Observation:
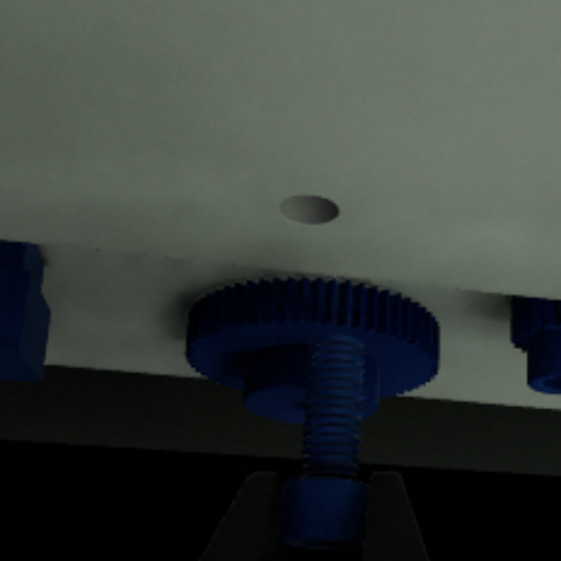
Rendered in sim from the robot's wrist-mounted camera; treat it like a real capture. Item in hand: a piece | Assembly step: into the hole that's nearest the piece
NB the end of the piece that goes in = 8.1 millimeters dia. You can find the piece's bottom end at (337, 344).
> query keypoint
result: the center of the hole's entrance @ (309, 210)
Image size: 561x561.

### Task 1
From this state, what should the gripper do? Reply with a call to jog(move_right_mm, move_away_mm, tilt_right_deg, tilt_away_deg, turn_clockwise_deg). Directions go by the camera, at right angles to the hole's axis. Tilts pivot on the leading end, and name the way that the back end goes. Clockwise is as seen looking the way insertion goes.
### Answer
jog(-5.1, 4.4, 1, -1, 0)
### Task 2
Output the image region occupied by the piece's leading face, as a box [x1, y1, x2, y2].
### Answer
[308, 334, 365, 353]
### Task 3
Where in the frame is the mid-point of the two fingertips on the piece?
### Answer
(329, 481)
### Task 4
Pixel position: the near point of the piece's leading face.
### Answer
(338, 334)
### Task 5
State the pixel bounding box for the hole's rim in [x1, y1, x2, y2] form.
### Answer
[279, 195, 338, 224]
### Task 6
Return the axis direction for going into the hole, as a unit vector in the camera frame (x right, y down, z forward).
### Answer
[0.04, -0.97, 0.24]
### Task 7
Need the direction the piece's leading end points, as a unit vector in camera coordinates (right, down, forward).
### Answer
[0.05, -0.97, 0.23]
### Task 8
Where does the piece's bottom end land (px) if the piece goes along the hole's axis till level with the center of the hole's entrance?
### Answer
(343, 198)
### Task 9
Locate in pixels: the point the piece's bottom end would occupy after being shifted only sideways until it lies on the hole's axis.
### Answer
(301, 353)
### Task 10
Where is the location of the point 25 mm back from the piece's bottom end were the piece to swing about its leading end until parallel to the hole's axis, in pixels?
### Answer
(329, 519)
